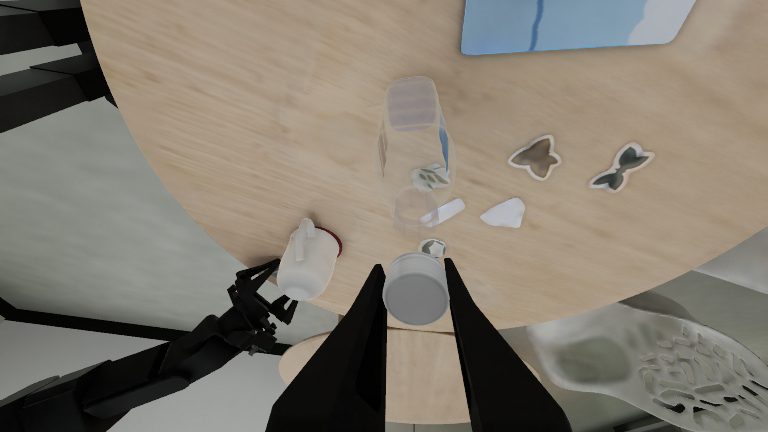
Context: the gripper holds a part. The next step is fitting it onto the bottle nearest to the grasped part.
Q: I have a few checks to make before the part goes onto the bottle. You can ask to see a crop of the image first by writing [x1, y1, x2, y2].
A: [340, 190, 510, 360]
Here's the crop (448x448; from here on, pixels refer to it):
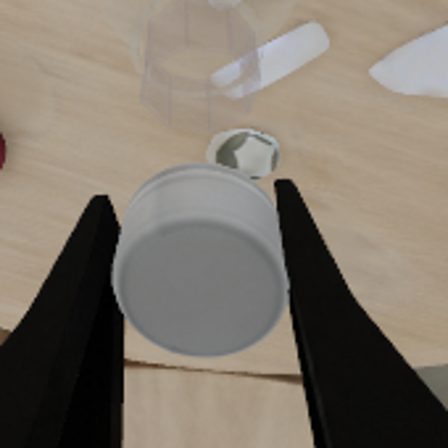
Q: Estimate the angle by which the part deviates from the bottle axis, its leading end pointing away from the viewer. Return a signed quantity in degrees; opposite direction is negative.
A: 21
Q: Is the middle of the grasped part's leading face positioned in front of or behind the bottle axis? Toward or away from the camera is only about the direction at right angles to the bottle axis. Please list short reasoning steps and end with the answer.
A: Leading end at x=201, y=226, bottle at x=198, y=91
Gap along the axis ≈ 24.8 mm
Pushed straight on, it lands at x=199, y=139
Its miss has a component of 48.1 px away from the viewer
Scale that way ≈ 3.13 px/mm
Offset = 48.1 / 3.13 = 15.4 mm
So: behind
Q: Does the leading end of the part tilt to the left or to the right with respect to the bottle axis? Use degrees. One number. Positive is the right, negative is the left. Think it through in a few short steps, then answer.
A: Leading end at x=201, y=226
20 mm back along its center line: x=200, y=286
If it were straight, that would be at x=203, y=313
The difference has a component of 3.2 px to the left
At about 5.46 px/mm, that's 3.2 / 5.46 = 0.6 mm
Its rear end leans asin(0.6 / 20) = 2° that way, so its leading end points to the right
So: 2
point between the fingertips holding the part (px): x=193, y=205
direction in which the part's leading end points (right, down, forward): [0.13, -0.35, 0.93]
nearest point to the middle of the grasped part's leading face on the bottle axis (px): x=201, y=177
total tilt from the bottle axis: 21°
